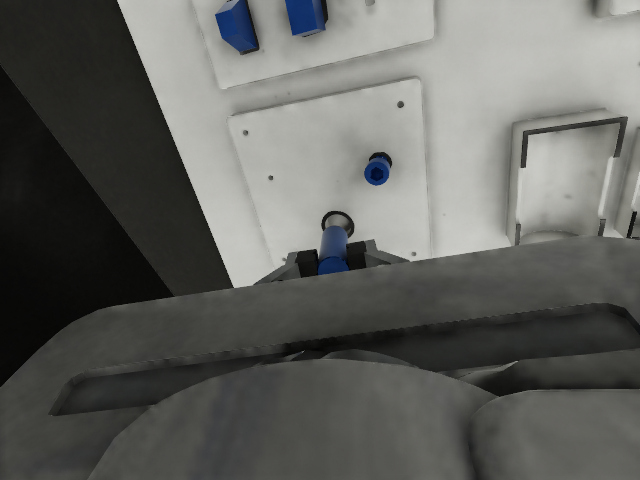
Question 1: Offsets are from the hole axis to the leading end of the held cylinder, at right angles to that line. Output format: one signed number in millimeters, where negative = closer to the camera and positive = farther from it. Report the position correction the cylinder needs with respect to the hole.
-2.1
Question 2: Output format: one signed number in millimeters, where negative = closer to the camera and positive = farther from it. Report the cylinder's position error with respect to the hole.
2.1
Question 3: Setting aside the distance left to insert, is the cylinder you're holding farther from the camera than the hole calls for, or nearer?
Farther
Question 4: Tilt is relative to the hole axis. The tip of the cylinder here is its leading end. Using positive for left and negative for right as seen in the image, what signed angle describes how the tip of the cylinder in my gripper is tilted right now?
7°
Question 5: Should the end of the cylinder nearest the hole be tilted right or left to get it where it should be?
right
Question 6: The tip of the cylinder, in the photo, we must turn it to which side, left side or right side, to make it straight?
right
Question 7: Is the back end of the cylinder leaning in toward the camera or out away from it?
toward
